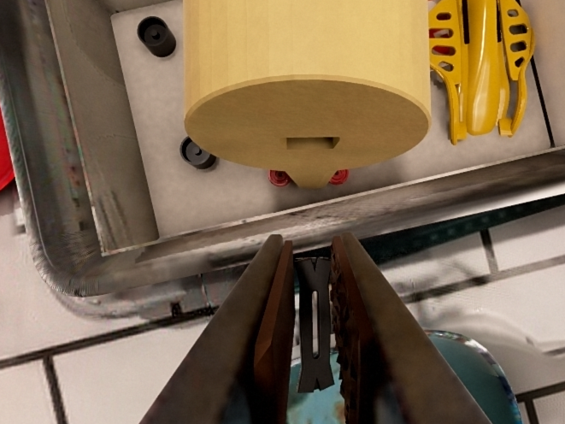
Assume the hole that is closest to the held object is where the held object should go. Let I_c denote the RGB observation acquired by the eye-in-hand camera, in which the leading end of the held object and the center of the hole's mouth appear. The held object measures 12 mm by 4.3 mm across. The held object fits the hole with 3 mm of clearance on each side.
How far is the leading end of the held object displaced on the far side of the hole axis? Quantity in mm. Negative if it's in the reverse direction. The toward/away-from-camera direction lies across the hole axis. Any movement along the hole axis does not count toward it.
0.4

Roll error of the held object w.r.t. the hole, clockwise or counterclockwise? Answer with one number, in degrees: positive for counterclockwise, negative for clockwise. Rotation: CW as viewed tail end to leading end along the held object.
-22

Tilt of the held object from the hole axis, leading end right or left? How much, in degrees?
0 degrees

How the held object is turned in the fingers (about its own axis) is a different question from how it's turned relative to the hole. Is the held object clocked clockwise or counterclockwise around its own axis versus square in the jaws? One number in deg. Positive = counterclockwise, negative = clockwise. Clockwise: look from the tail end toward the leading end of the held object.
-21

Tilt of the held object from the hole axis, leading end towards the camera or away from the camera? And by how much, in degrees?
1 degree towards
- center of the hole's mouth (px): (309, 143)
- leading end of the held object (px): (312, 257)
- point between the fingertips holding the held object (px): (312, 276)
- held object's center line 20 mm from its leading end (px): (313, 323)
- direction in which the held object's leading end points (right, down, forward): [-0.02, -1.00, 0.00]
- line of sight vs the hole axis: 70 degrees
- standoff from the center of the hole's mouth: 34.6 mm
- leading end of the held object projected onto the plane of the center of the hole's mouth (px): (310, 144)
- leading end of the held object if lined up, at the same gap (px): (311, 257)
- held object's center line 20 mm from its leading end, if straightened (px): (313, 323)
